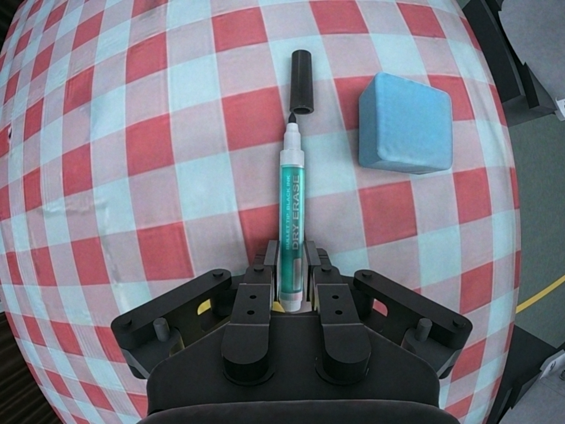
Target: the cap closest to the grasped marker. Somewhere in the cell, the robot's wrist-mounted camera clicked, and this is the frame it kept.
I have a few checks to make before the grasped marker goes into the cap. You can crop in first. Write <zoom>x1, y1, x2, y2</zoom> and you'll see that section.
<zoom>240, 80, 340, 180</zoom>
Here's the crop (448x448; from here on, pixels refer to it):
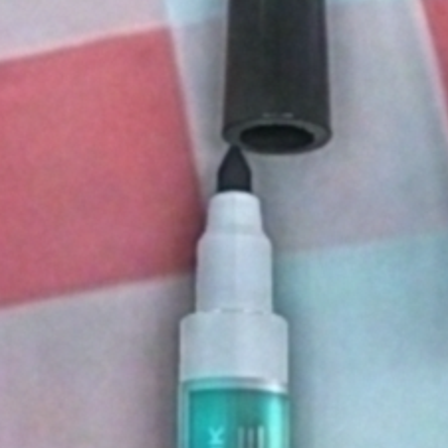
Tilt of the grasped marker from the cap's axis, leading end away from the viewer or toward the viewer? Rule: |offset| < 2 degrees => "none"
none
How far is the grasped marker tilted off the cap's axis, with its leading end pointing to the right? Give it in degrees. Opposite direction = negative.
-1
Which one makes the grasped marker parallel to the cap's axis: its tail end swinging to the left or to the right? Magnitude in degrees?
Left, 1 degree
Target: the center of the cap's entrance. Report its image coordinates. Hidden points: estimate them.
(276, 137)
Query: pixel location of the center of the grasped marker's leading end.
(234, 146)
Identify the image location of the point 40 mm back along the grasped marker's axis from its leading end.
(233, 416)
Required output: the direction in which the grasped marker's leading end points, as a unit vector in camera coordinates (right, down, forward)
[0.01, -1.00, -0.03]
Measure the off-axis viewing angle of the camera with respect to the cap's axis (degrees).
69 degrees
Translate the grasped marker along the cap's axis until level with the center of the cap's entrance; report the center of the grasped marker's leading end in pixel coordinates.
(234, 137)
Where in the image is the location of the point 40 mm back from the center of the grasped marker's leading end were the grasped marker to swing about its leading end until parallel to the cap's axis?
(230, 417)
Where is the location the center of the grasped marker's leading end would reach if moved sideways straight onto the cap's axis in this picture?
(276, 146)
